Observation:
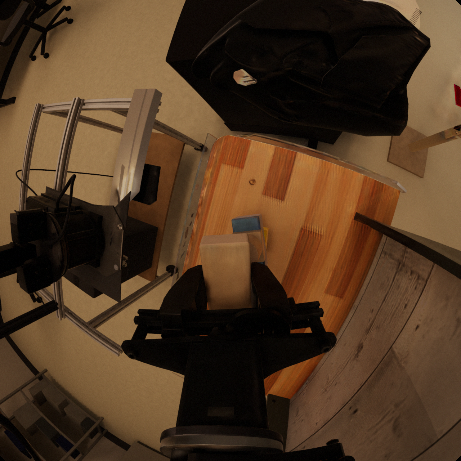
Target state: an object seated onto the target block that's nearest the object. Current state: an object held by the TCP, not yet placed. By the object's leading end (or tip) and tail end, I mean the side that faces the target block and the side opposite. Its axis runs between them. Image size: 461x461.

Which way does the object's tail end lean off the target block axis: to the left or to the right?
right
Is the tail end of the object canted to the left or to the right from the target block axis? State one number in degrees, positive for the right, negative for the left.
14
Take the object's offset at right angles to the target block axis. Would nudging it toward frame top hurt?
No
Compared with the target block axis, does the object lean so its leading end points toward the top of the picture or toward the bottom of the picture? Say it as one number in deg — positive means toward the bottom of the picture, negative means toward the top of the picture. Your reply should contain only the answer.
-13
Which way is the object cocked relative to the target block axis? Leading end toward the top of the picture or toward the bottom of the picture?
up
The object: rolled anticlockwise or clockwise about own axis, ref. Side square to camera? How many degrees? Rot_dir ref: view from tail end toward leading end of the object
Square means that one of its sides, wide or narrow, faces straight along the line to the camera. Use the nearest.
5° anticlockwise
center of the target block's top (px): (241, 256)
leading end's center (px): (228, 275)
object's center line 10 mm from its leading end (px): (228, 283)
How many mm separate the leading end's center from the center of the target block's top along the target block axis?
Hard to tell from this far: probably 29 to 49 mm. A closer look would settle it.
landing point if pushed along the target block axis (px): (240, 259)
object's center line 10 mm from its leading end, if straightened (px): (224, 280)
